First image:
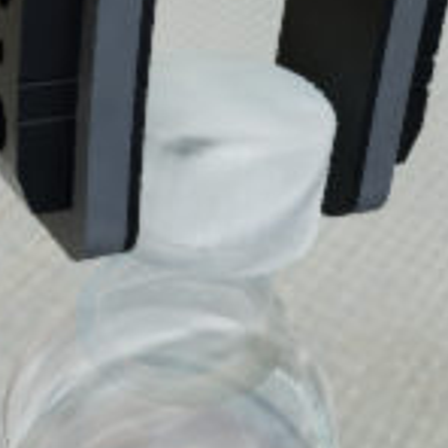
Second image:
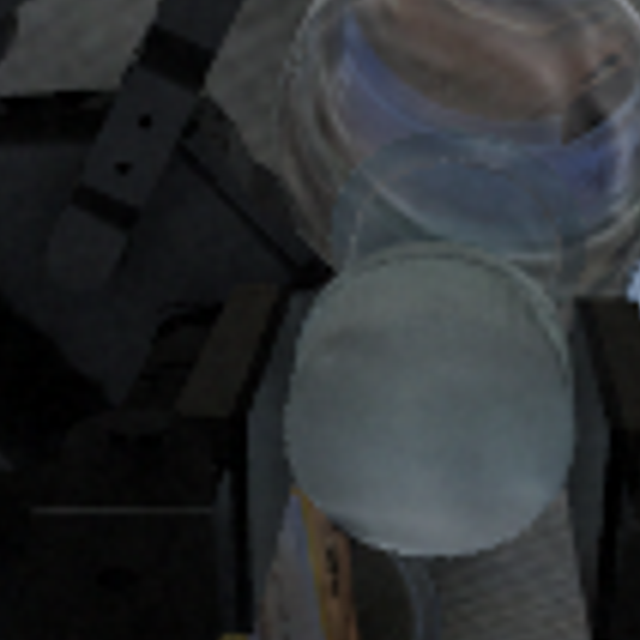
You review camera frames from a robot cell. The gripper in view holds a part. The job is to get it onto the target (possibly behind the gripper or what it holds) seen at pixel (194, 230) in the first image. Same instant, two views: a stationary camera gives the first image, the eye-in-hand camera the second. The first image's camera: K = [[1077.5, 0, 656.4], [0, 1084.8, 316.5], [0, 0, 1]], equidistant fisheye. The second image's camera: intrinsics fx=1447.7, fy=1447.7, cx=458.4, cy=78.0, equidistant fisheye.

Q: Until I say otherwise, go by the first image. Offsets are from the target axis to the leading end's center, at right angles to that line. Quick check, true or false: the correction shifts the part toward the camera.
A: False
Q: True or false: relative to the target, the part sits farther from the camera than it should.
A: False
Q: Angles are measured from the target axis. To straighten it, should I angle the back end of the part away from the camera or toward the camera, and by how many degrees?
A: Toward the camera, 10 degrees
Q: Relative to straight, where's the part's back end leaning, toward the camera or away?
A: It's leaning away from the camera.
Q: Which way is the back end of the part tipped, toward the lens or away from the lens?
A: Away from the lens
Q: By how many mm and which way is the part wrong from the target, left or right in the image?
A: 1 mm right
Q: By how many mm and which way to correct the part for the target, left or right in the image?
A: 1 mm left
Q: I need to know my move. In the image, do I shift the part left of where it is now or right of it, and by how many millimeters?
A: Left of it, 1 mm
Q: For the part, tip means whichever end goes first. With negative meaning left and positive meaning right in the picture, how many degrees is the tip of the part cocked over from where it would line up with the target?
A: 2°
